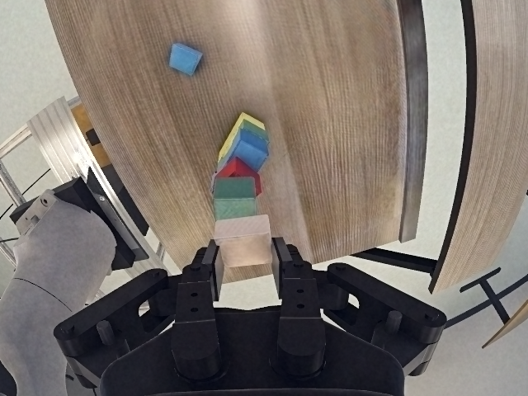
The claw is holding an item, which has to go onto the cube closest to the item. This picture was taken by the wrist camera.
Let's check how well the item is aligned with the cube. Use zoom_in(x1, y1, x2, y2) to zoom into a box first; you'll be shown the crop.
zoom_in(170, 140, 310, 280)
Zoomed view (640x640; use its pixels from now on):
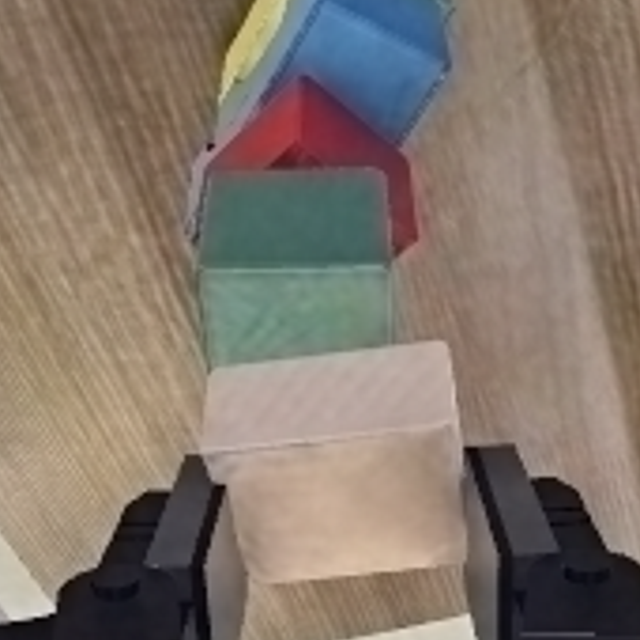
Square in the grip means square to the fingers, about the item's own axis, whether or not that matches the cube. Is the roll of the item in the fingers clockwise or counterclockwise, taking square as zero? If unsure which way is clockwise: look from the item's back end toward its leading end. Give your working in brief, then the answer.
Across its leading end, its midline runs from (232, 438) to (458, 411)
Square in the fingers, that would run from (229, 428) to (458, 421)
So it's rolled about 8° counterclockwise
So: Counterclockwise
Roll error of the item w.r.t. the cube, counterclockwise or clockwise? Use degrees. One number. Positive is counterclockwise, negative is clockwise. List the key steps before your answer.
Across its leading end, its midline runs from (232, 438) to (458, 411)
Matched to the cube, that would run from (229, 428) to (458, 422)
So it's rolled about 8° counterclockwise
So: 8
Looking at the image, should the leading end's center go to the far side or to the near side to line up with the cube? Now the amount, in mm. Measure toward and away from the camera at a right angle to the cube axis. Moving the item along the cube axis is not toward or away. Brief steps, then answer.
Leading end at (343, 425), cube at (298, 343)
Gap along the axis ≈ 28.0 mm
Pushed straight on, it lands at (340, 300)
Its miss has a component of 42.9 px to the near side
Scale that way ≈ 5.14 px/mm
Offset = 42.9 / 5.14 = 8.3 mm
So: 8.3 mm to the far side
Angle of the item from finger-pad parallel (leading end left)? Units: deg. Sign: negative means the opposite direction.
0
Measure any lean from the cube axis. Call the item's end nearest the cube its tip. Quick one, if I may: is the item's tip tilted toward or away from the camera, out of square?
Toward
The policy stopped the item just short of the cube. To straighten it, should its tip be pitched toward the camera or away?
Its tip should be pitched away from the camera.
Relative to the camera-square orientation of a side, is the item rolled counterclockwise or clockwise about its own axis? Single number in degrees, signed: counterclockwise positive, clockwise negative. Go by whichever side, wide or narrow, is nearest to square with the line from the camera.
9
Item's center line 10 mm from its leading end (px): (344, 483)
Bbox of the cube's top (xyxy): [192, 262, 395, 416]
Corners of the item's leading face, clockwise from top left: (205, 365), (446, 335), (468, 477), (255, 502)
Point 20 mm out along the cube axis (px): (297, 431)
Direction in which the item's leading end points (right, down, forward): [-0.06, -0.66, 0.75]
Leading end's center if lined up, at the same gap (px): (296, 470)
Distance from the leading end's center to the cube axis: 10.6 mm
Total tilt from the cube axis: 6°
